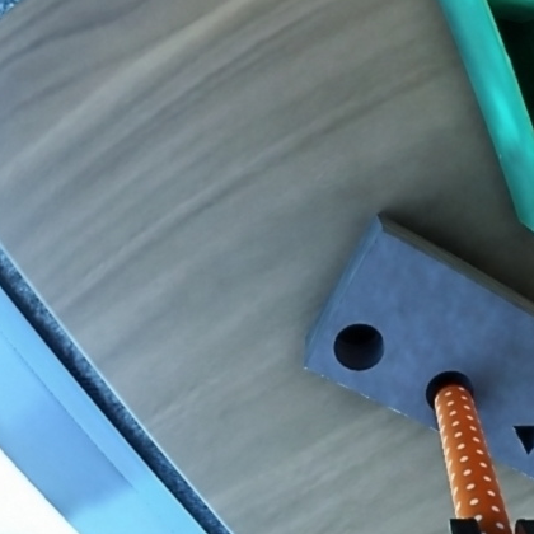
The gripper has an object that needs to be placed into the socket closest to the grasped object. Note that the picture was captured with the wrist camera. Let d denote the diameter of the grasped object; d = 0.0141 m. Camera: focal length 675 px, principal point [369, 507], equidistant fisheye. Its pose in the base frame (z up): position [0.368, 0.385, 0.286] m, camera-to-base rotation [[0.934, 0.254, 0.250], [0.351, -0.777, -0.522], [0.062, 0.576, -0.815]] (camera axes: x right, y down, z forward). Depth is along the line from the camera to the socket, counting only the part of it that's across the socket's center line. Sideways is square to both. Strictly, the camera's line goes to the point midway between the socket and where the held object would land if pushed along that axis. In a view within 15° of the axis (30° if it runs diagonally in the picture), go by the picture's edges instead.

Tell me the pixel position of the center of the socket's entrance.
[449, 393]
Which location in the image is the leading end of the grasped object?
[452, 400]
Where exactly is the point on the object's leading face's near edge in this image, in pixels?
[447, 384]
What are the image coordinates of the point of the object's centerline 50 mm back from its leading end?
[470, 471]
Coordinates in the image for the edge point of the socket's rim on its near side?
[441, 372]
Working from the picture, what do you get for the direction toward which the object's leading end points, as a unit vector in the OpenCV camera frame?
[-0.01, -0.58, 0.82]
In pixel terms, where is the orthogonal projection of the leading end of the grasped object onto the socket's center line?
[450, 394]
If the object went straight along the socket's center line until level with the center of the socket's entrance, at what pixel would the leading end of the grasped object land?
[452, 399]
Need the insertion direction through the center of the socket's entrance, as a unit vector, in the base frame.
[0.00, 0.00, -1.00]
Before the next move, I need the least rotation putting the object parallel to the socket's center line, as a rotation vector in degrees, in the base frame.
[-1, 3, 0]
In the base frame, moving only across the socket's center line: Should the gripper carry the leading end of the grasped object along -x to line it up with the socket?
Yes
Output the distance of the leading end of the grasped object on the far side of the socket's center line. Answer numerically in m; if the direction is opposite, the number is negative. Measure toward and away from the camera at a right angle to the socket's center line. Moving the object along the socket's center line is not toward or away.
0.003
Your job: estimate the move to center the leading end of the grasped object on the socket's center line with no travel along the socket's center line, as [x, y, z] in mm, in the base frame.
[-2.0, 2.0, 0.0]
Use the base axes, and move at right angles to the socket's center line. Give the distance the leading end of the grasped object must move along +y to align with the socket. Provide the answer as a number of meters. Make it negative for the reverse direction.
0.002
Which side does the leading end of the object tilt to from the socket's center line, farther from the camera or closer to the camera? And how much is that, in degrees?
Farther, 1°
